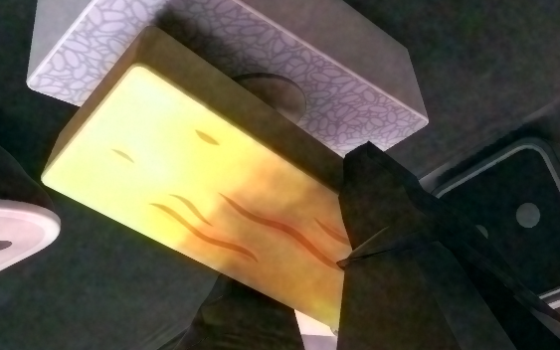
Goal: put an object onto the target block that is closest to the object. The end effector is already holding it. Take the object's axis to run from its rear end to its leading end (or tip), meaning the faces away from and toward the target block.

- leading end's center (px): [302, 205]
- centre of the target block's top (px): [256, 110]
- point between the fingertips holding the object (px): [321, 219]
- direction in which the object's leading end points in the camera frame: [-0.07, -0.66, 0.75]
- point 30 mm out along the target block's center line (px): [274, 257]
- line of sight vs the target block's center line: 53°
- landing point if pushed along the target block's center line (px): [287, 107]
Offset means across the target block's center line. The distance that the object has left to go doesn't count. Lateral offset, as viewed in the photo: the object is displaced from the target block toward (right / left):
Right
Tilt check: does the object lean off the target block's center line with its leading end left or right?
right
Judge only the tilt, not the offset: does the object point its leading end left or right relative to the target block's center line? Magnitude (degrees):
5° right
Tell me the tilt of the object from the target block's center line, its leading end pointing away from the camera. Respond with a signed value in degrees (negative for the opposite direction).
+18
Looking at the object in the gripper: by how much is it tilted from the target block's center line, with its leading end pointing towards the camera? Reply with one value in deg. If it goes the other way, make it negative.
-18
